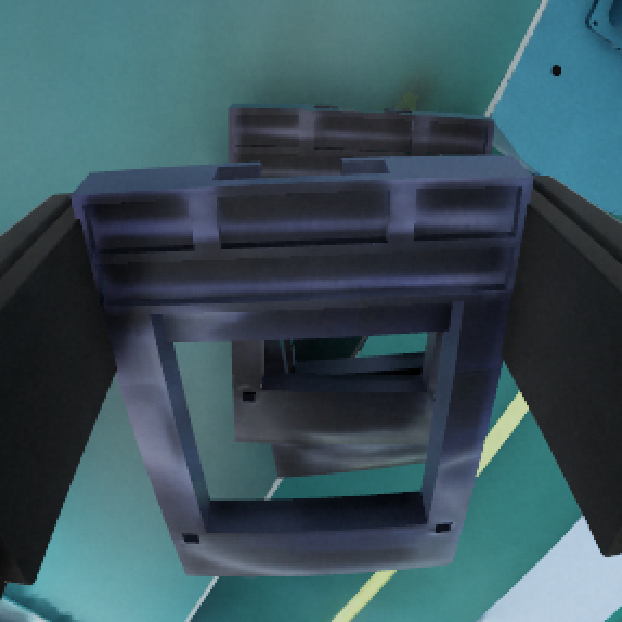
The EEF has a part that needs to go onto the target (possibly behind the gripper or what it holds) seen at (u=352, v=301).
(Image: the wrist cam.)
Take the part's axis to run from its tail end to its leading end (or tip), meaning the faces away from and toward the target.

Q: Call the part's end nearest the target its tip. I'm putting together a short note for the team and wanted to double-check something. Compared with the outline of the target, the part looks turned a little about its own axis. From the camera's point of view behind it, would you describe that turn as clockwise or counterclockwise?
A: Counterclockwise
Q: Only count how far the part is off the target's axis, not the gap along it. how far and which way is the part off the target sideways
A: 9.3 mm left
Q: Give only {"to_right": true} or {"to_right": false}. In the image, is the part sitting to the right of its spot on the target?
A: {"to_right": false}
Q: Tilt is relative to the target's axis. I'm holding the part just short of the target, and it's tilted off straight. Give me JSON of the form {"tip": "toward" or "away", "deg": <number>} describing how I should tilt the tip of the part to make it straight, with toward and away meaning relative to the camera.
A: {"tip": "away", "deg": 7}
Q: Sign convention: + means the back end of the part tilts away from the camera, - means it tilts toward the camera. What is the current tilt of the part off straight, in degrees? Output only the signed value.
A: +7
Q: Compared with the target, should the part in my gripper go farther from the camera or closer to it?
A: It should go farther from the camera.
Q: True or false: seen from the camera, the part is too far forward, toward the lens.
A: True
